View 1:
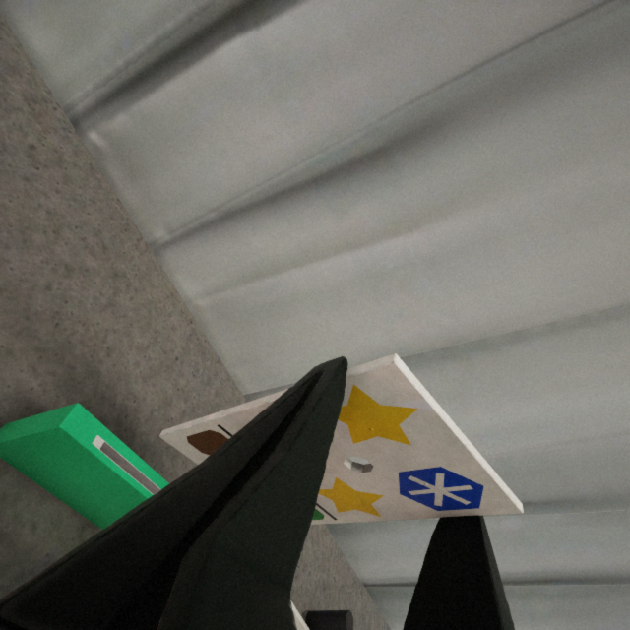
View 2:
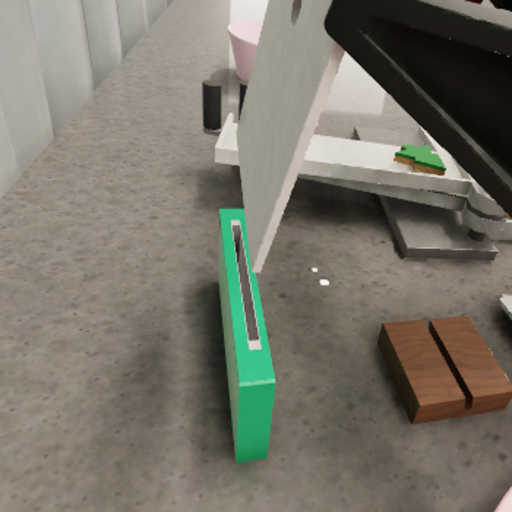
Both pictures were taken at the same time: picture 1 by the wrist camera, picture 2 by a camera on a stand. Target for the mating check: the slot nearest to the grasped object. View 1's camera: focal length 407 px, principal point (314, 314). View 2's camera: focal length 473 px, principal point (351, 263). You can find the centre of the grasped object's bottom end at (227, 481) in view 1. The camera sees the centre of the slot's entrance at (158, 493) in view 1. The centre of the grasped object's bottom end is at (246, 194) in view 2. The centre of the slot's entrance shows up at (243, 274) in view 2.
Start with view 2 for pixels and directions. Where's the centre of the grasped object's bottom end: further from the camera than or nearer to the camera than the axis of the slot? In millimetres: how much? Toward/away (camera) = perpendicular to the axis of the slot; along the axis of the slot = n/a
0 mm

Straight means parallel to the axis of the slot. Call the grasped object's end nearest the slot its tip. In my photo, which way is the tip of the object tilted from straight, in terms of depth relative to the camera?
Away from the camera

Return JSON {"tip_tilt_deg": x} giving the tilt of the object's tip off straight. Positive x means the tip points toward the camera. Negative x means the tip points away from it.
{"tip_tilt_deg": -12}

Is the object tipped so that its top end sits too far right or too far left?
right
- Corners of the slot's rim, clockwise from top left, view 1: (104, 441), (206, 528), (203, 536), (99, 449)
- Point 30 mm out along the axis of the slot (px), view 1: (212, 484)
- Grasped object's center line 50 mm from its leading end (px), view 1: (317, 467)
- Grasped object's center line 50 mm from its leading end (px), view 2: (283, 69)
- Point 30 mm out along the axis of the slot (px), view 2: (246, 213)
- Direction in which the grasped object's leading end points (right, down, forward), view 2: [-0.37, 0.63, 0.69]
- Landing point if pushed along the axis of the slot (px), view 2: (243, 274)
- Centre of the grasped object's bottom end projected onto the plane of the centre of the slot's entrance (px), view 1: (158, 492)

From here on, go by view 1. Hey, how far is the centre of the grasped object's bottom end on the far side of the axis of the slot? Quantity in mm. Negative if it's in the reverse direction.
0
